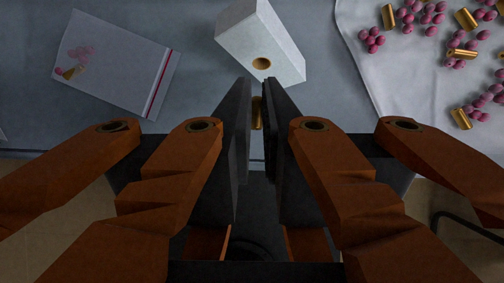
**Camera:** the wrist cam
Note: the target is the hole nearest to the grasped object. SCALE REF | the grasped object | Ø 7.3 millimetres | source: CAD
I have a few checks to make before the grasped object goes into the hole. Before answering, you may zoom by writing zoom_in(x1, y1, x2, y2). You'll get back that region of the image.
zoom_in(200, 0, 340, 140)
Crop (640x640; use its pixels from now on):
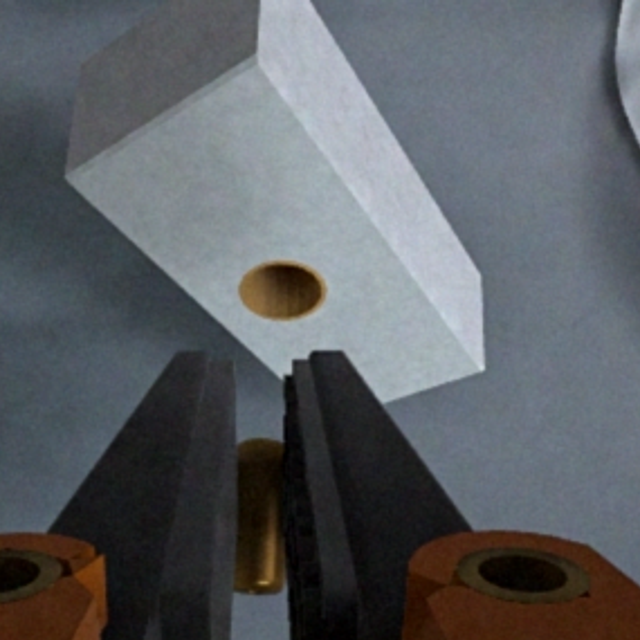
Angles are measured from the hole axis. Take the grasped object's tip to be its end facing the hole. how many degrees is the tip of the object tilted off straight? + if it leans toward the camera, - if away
+14°
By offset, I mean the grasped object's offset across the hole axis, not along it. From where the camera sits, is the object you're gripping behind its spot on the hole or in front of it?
In front
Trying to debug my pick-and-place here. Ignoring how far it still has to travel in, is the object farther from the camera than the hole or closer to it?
Closer
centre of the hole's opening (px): (282, 292)
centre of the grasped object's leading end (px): (262, 444)
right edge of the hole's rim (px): (322, 293)
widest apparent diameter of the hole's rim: 78 px
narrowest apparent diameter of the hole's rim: 54 px
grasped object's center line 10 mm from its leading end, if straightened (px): (259, 513)
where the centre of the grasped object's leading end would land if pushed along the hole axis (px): (271, 277)
